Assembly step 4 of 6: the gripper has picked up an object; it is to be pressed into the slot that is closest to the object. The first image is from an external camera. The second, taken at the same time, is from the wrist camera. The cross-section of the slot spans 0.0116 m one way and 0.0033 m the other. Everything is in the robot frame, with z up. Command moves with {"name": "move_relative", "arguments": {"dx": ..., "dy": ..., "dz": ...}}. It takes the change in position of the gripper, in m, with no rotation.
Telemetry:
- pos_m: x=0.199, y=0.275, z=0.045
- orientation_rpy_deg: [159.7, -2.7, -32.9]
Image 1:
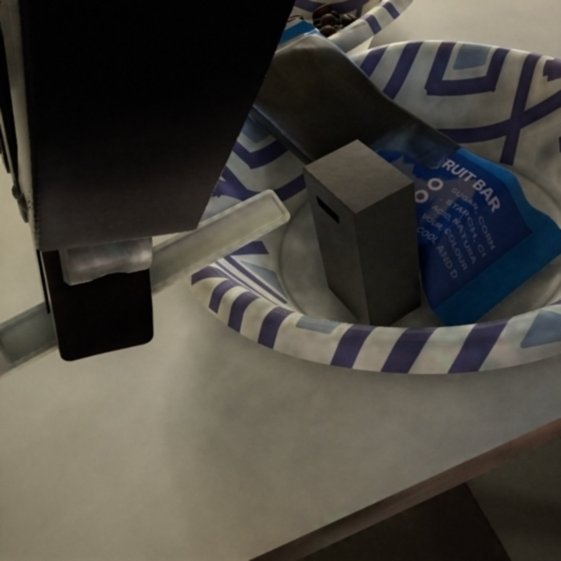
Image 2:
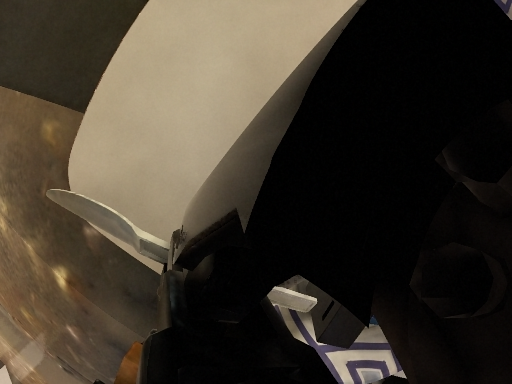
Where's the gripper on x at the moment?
0.199 m
